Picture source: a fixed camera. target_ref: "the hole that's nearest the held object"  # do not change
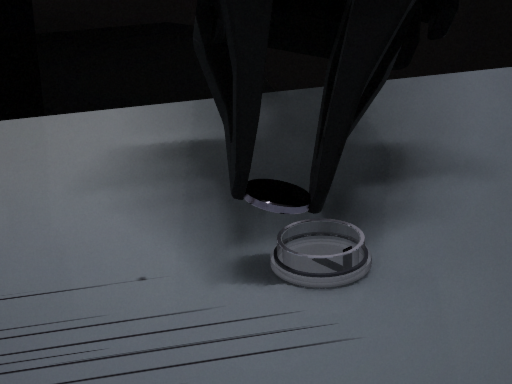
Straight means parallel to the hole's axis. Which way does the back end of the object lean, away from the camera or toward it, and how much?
Away from the camera, 4 degrees.

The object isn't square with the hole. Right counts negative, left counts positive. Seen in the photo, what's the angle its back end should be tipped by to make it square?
12°

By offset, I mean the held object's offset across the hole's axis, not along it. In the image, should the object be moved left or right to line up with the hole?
Right

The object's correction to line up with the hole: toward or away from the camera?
Away

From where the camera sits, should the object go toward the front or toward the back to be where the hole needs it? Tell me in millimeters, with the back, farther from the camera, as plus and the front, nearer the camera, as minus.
+4.8 mm

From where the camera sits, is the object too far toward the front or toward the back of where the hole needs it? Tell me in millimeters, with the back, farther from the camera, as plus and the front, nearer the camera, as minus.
-4.8 mm
